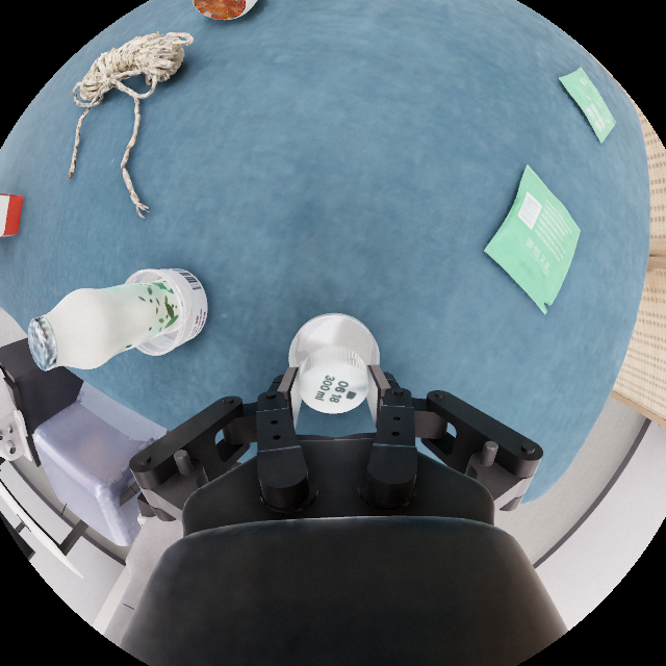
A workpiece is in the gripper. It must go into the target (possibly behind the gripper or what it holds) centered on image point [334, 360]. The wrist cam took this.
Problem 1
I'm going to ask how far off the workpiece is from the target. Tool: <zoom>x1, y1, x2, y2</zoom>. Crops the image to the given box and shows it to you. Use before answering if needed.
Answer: <zoom>240, 280, 400, 440</zoom>
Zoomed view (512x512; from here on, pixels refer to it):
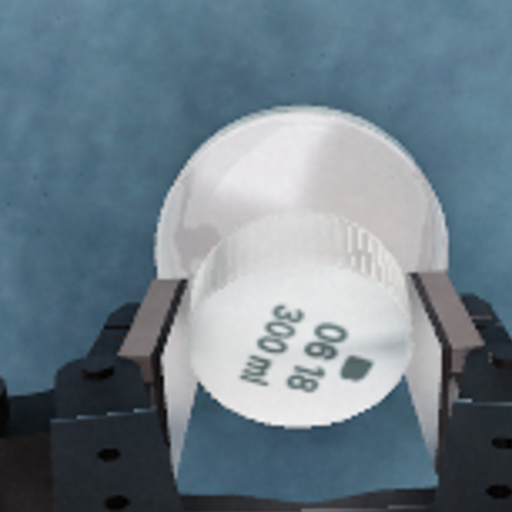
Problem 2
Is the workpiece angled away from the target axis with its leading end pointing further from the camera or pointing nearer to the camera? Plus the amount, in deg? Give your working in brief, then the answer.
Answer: If it were straight, the workpiece would be seen about 22° from end-on
It's seen about 38° from end-on
Its tail end leans 38 - 22 = 16° further from the camera, so its leading end points nearer to the camera
Answer: 16 degrees nearer
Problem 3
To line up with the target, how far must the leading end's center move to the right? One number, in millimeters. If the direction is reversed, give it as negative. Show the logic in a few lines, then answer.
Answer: Leading end at (298, 294), target at (301, 258)
Gap along the axis ≈ 11.0 mm
Pushed straight in, it lands at (299, 274)
Its miss has a component of 2.6 px to the left
Scale that way ≈ 4.91 px/mm
Offset = 2.6 / 4.91 = 0.5 mm
Answer: 0.5
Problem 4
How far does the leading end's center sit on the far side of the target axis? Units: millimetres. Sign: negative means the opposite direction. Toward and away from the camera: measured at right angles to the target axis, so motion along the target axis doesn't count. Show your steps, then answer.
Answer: Leading end at (298, 294), target at (301, 258)
Gap along the axis ≈ 11.0 mm
Pushed straight in, it lands at (299, 274)
Its miss has a component of 15.6 px further from the camera
Scale that way ≈ 4.57 px/mm
Offset = 15.6 / 4.57 = 3.4 mm
Answer: 3.4
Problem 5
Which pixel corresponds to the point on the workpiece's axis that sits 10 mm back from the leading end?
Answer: (300, 327)
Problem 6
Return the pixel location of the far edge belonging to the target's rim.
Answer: (301, 384)
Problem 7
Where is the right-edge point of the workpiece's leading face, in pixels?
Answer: (399, 292)
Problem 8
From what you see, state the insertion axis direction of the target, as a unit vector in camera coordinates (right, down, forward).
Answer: [0.00, -0.23, 0.97]
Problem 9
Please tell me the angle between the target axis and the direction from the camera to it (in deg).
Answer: 19
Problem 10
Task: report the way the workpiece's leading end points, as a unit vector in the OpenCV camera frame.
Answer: [-0.02, -0.49, 0.87]
